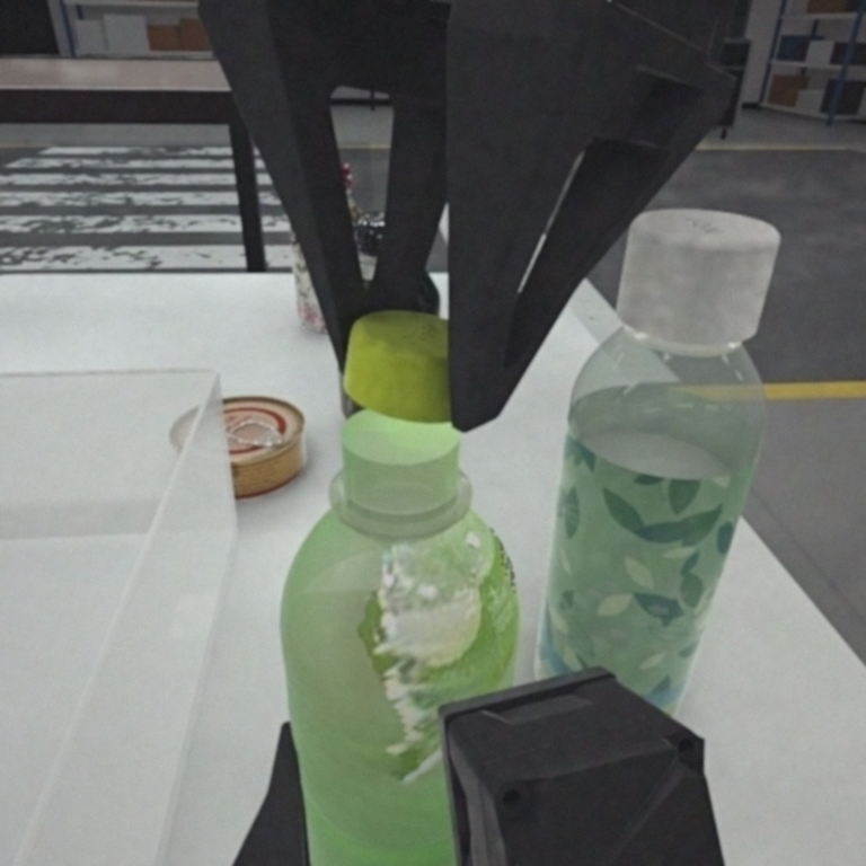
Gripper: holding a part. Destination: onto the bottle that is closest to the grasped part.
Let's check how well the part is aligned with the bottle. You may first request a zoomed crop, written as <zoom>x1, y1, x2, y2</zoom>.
<zoom>290, 260, 540, 510</zoom>
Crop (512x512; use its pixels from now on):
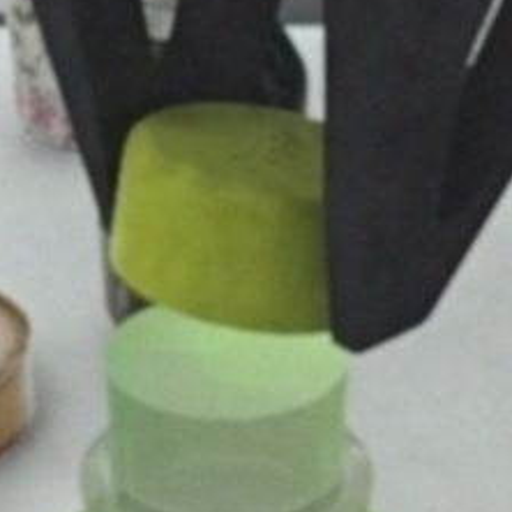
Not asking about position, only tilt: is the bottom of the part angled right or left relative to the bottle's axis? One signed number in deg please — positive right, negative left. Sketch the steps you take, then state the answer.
Bottom at (250, 269)
10 mm back along its center line: (265, 182)
If it were straight, that would be at (250, 183)
The difference has a component of 15.2 px right
At about 9.55 px/mm, that's 15.2 / 9.55 = 1.6 mm
Its top leans asin(1.6 / 10) = 9° that way, so its bottom points left
So: -9
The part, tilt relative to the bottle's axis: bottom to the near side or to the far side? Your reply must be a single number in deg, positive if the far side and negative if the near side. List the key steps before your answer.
If it were straight, the part would be seen about 63° from end-on
It's seen about 66° from end-on
Its top leans 66 - 63 = 3° to the far side, so its bottom points to the near side
So: -3
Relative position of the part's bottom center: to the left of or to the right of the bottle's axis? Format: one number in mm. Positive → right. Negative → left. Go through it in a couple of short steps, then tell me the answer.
Bottom at (250, 269), bottle at (226, 351)
Gap along the axis ≈ 5.6 mm
Pushed straight on, it lands at (250, 314)
Its miss has a component of 23.3 px right
Scale that way ≈ 9.29 px/mm
Offset = 23.3 / 9.29 = 2.5 mm
So: 2.5
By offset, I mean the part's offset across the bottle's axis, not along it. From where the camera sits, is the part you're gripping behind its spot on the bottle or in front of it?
Behind
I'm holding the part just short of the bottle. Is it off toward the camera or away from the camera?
It's off away from the camera.
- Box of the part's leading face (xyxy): [110, 212, 386, 335]
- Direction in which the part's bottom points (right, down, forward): [-0.17, 0.87, 0.45]
